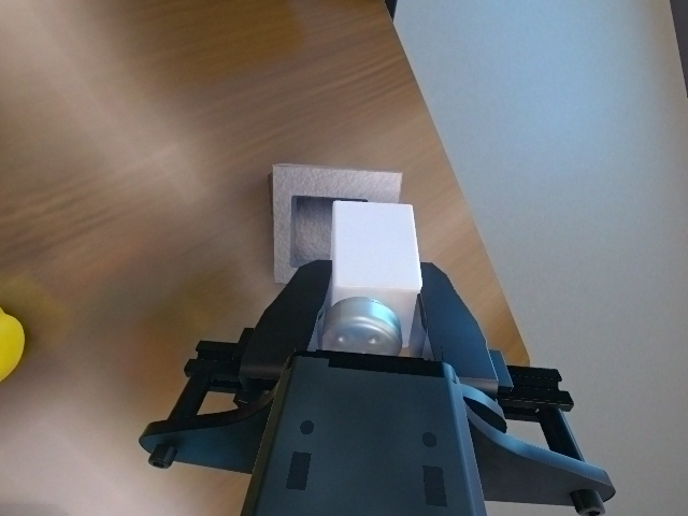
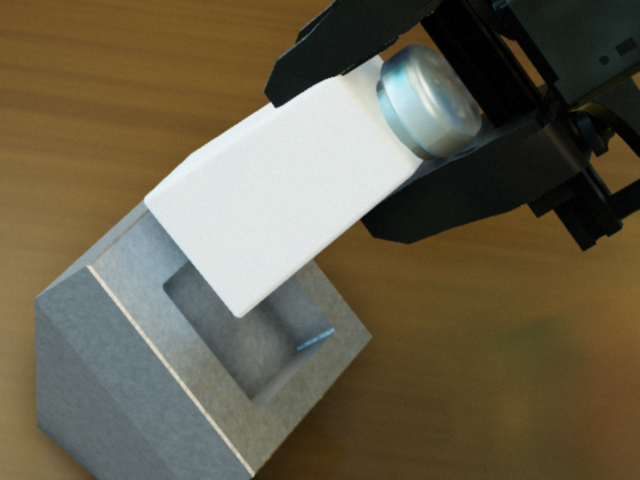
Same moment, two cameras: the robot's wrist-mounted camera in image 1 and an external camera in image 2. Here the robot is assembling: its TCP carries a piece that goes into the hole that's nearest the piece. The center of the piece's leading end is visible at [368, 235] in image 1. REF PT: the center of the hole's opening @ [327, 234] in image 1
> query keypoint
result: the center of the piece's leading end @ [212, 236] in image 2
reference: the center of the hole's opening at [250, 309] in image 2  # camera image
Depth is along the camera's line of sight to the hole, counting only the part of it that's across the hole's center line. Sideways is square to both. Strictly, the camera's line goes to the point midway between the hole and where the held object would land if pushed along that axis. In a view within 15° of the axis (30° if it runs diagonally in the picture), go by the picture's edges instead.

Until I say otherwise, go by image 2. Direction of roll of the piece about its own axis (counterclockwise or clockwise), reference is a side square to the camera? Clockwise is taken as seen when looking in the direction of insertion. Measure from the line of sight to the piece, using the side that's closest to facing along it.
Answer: counterclockwise
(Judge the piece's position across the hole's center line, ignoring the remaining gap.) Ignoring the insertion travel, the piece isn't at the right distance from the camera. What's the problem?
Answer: It's too close to the camera.
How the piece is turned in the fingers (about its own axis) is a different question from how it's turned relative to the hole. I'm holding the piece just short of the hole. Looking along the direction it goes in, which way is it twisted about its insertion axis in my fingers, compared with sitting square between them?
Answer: Clockwise
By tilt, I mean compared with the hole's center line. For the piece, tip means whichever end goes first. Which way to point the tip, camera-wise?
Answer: Away from the camera.
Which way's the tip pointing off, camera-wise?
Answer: Toward the camera.
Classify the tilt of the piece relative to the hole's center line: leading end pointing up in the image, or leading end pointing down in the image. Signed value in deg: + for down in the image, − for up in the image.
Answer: 4.1
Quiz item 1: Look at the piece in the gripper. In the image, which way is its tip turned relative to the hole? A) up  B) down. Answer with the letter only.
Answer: B
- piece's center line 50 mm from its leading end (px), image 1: [370, 311]
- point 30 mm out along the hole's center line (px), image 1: [320, 252]
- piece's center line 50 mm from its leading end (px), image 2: [376, 118]
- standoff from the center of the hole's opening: 7.7 mm
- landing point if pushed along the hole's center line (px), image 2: [192, 248]
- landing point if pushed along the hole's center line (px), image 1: [368, 231]
